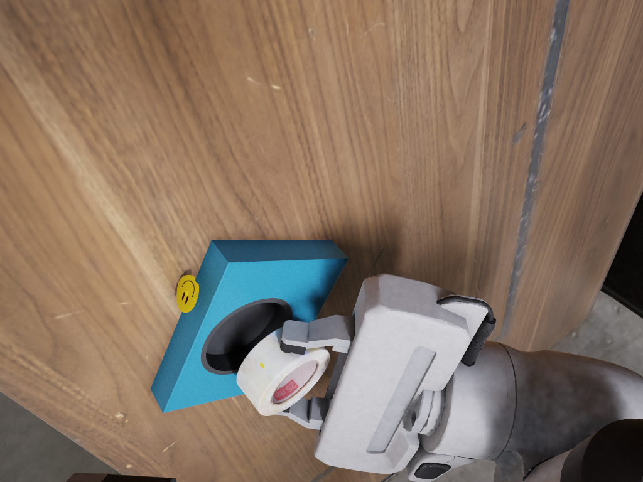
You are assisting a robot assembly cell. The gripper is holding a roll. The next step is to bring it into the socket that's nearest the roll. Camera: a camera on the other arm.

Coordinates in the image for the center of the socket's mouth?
(248, 338)
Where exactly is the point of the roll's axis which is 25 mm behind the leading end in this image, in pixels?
(292, 379)
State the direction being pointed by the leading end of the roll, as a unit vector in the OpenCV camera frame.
[-0.64, -0.60, 0.48]
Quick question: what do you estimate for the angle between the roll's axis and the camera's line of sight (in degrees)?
66°
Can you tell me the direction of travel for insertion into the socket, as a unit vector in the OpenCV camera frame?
[-0.56, -0.60, 0.58]
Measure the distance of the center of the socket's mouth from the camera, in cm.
42.5 cm
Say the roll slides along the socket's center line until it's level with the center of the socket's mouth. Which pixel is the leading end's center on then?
(264, 345)
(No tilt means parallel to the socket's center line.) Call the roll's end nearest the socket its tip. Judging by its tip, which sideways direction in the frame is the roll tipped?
Left
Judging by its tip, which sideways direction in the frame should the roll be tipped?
Right
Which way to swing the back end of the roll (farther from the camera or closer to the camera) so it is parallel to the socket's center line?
Closer
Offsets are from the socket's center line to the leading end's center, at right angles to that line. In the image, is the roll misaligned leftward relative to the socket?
No
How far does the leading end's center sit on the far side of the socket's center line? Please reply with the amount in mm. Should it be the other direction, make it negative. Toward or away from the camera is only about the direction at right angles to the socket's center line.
22.8
